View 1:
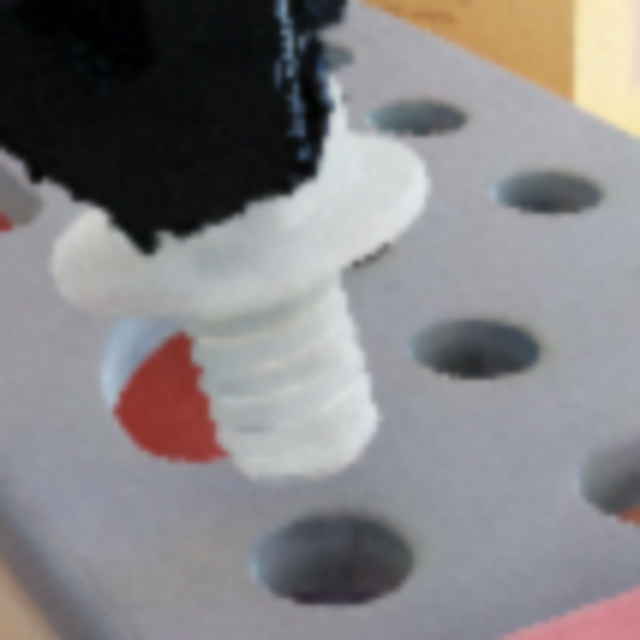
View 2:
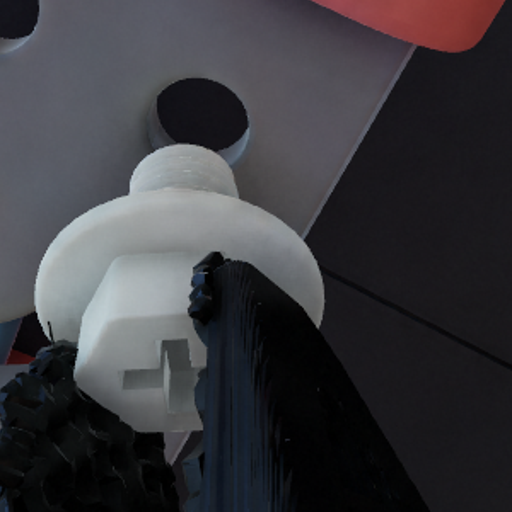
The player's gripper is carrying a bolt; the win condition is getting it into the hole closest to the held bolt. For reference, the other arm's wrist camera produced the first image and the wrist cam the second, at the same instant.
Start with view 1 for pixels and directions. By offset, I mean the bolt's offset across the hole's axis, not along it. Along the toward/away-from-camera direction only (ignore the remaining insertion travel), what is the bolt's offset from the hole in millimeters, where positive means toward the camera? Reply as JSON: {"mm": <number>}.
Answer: {"mm": -2.5}

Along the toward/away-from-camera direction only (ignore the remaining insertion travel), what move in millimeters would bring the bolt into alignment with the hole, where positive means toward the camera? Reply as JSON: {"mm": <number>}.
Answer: {"mm": 2.5}

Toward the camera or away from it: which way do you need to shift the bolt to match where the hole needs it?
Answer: Toward

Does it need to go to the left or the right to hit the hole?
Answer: right

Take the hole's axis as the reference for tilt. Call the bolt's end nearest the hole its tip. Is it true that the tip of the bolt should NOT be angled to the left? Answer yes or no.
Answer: no

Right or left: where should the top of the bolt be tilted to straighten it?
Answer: right

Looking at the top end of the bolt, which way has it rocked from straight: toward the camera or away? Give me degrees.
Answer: Away from the camera, 2°

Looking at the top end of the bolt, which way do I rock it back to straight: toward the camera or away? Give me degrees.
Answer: Toward the camera, 2°

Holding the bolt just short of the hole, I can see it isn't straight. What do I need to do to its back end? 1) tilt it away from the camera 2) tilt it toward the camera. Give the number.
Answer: 2
